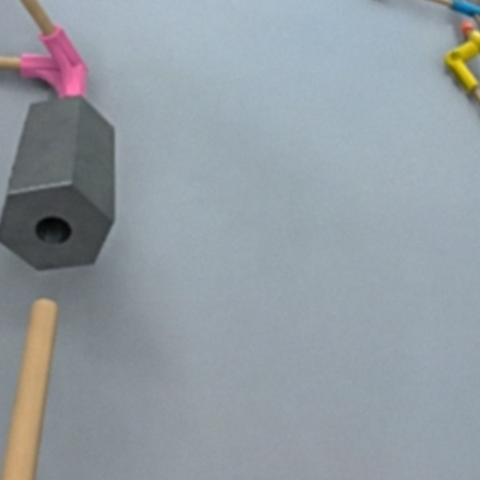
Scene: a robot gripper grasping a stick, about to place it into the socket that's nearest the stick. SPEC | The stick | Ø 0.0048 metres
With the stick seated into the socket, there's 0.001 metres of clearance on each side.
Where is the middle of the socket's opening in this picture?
[53, 230]
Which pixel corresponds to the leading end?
[45, 307]
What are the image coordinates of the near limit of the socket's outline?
[55, 216]
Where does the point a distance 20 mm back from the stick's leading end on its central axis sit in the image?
[29, 407]
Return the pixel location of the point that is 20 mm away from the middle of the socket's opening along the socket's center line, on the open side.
[43, 310]
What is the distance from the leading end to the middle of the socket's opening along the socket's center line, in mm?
16.5 mm
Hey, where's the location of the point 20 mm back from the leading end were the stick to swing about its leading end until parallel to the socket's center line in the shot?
[33, 408]
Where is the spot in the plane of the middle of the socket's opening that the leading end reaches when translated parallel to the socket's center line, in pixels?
[53, 243]
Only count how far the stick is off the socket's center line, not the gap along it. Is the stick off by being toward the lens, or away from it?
Away from the lens, 3.1 mm.
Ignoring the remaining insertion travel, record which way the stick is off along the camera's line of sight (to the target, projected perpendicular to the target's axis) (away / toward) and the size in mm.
Away, 3.1 mm
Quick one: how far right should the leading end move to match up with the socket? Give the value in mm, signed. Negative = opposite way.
-0.3
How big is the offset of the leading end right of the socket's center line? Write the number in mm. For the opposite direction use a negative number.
0.3
